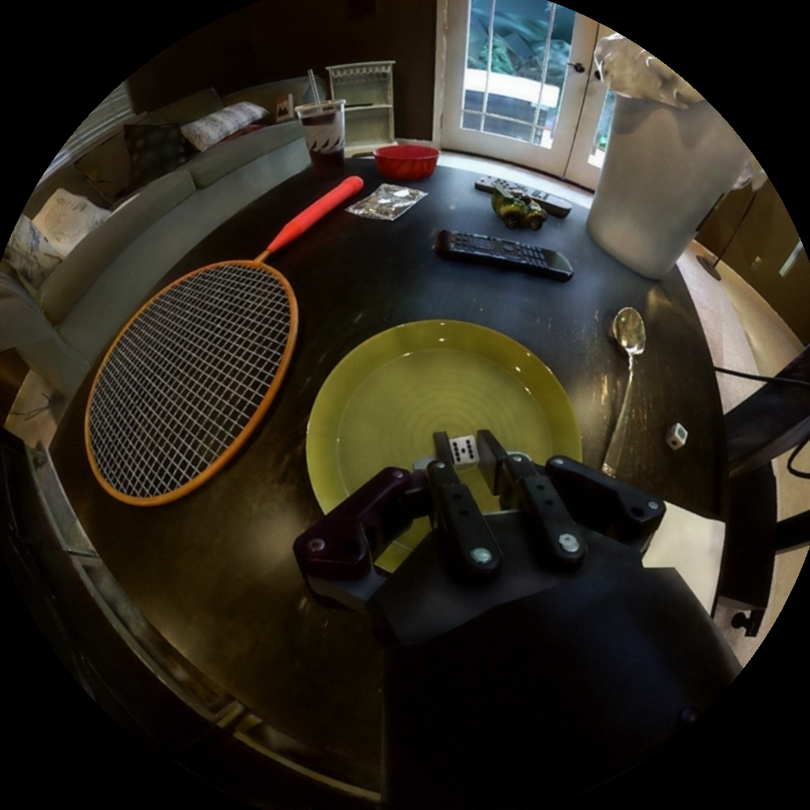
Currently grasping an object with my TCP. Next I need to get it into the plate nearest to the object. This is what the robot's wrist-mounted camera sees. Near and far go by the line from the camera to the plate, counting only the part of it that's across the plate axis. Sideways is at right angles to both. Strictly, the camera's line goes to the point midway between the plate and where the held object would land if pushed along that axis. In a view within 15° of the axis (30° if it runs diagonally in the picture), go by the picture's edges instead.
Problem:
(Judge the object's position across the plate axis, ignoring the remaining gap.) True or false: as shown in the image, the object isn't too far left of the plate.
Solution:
True

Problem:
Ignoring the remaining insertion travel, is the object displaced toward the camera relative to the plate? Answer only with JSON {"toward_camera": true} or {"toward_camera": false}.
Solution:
{"toward_camera": true}

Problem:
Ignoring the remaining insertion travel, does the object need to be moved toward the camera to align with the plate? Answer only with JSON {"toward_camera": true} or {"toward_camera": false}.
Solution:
{"toward_camera": false}

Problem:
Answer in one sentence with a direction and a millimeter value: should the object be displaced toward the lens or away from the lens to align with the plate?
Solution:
It should be displaced 15.3 mm away from the lens.

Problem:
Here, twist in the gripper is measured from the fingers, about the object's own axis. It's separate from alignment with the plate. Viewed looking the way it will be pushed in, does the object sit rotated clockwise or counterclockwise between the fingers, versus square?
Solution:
counterclockwise
